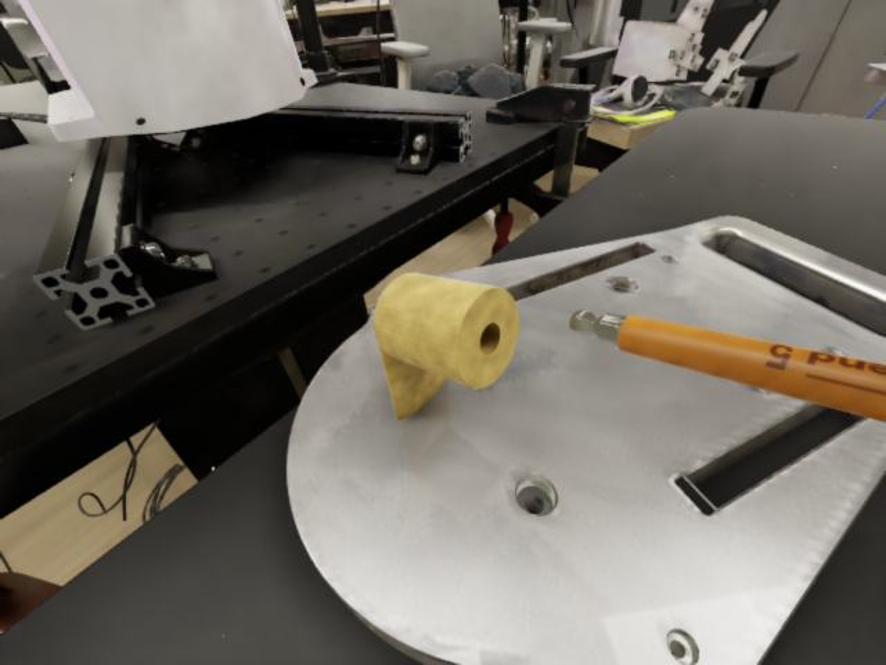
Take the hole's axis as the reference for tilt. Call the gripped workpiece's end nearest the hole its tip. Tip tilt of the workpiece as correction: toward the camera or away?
As correction, the tip should be tilted 5° toward the camera.

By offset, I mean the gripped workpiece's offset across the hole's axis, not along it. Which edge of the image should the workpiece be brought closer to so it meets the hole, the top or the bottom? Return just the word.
bottom

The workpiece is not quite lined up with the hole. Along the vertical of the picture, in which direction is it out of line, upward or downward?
Upward

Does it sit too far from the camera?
No.

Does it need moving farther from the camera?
Yes.

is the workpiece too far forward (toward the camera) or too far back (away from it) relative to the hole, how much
too far forward, 1 mm

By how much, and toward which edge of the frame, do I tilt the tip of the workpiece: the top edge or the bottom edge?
2° toward the bottom edge
